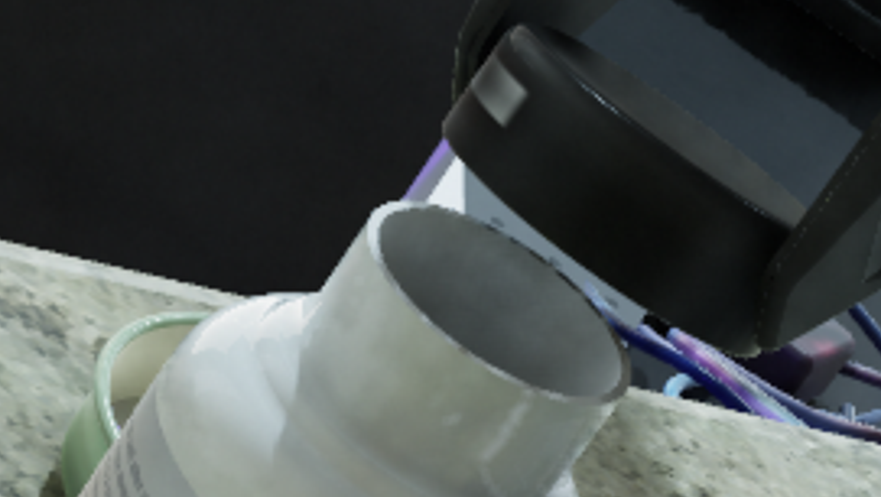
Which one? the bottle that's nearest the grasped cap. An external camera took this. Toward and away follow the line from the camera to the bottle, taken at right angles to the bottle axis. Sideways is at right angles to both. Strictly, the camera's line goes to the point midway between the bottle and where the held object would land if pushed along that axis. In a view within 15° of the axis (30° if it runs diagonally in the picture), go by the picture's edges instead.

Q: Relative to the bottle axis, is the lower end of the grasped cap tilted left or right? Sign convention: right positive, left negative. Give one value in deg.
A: -1.3
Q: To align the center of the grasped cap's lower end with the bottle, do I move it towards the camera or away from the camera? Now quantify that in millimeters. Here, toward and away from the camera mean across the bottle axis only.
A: 8.8 mm towards
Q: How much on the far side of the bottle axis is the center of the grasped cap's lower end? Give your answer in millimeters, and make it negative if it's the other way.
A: +8.8
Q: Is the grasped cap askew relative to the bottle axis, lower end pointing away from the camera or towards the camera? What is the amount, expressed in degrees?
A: 13.0° towards
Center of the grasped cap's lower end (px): (597, 240)
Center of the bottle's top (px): (500, 300)
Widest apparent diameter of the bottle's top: 311 px
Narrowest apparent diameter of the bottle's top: 125 px
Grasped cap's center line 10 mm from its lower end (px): (655, 163)
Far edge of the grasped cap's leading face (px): (612, 216)
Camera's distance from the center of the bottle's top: 32.6 cm
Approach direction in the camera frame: [-0.49, 0.75, 0.44]
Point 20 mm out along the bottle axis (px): (606, 149)
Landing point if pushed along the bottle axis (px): (556, 298)
